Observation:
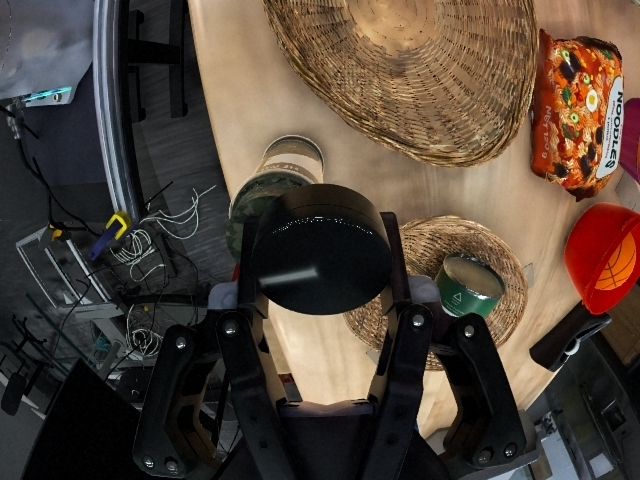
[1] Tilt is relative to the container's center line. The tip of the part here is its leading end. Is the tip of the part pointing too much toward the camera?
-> Yes
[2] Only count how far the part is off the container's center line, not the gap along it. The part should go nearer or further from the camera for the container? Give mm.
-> Further, 7.1 mm.
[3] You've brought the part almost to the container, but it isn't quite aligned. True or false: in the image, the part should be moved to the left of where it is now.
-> True
